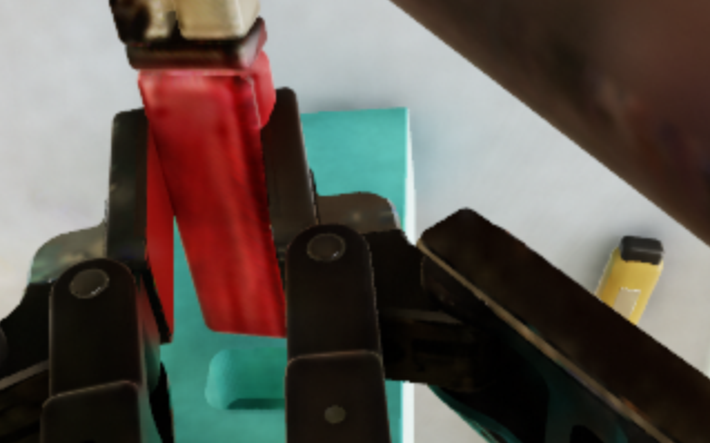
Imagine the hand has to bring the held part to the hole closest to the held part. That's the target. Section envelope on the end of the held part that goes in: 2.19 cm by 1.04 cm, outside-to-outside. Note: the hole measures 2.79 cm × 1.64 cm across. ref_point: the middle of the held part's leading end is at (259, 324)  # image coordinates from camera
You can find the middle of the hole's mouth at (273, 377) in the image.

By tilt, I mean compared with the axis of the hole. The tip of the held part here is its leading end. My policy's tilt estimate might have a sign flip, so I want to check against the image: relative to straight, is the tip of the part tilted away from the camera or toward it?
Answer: The tip is tilted toward the camera.

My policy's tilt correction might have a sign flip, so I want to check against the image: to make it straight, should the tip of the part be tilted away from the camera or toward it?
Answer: The tip should be tilted away from the camera.

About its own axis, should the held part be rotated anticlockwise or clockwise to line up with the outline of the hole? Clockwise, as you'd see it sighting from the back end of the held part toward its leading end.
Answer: Anticlockwise

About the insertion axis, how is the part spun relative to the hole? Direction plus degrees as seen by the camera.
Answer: CW 10°

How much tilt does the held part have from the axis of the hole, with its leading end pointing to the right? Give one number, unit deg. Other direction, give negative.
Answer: 1

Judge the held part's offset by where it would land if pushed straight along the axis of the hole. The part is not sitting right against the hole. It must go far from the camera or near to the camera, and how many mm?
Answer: Near to the camera, by 4.1 mm.

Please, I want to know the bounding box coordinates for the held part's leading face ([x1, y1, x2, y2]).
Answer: [204, 306, 315, 345]

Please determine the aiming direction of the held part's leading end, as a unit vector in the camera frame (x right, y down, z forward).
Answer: [0.16, 0.80, 0.58]

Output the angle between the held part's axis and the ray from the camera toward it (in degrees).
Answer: 49

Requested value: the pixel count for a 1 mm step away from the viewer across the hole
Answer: 3.7

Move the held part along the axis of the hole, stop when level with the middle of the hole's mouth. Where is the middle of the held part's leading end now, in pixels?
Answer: (268, 363)
